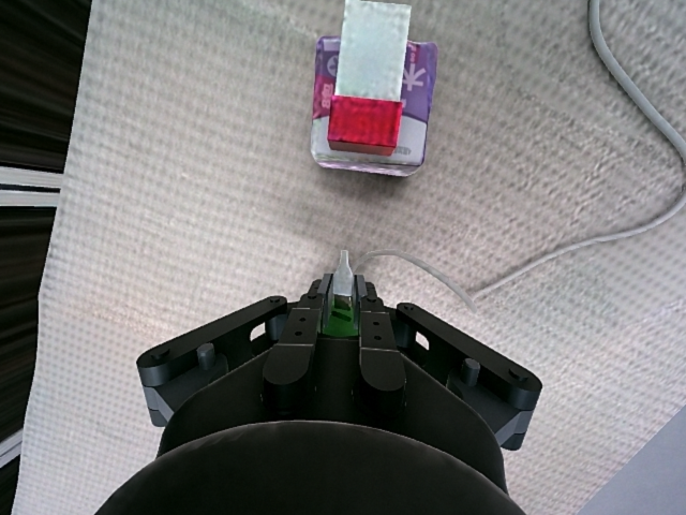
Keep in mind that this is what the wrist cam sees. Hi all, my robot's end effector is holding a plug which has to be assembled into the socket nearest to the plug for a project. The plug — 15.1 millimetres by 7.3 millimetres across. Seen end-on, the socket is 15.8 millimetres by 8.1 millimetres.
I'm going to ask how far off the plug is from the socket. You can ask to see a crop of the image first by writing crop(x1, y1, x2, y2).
crop(300, 230, 410, 340)
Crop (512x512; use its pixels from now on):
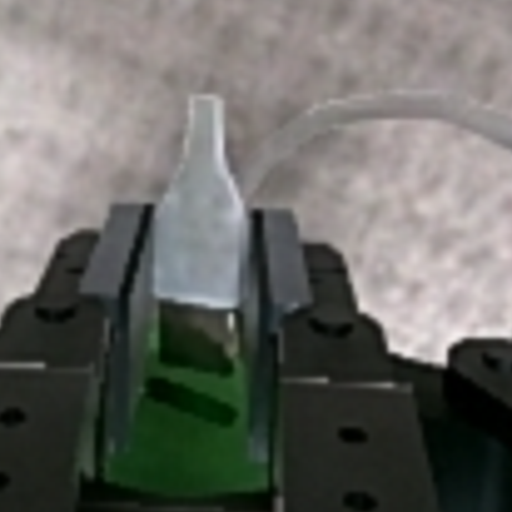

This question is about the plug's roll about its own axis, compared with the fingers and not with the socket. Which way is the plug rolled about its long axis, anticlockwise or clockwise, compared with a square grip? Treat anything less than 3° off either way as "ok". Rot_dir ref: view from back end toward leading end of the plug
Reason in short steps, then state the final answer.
Across its leading end, its midline runs from (162, 360) to (232, 373)
Square in the fingers, that would run from (160, 365) to (234, 368)
So it's rolled about 18° clockwise
Answer: Clockwise

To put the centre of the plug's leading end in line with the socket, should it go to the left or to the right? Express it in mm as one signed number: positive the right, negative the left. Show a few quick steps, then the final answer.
Leading end at (197, 367), socket at (189, 400)
Gap along the axis ≈ 5.0 mm
Pushed straight in, it lands at (189, 394)
Its miss has a component of 1.8 px to the left
Scale that way ≈ 6.22 px/mm
Offset = 1.8 / 6.22 = 0.3 mm
Answer: 0.3

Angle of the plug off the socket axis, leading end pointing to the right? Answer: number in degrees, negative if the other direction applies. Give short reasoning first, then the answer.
Leading end at (197, 367)
30 mm back along its center line: (203, 187)
If it were straight, that would be at (249, 194)
The difference has a component of 46.3 px to the left
At about 6.46 px/mm, that's 46.3 / 6.46 = 7.2 mm
Its back end leans asin(7.2 / 30) = 14° that way, so its leading end points to the right
Answer: 14

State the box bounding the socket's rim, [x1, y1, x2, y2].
[140, 376, 237, 426]

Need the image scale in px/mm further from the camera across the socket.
2.9
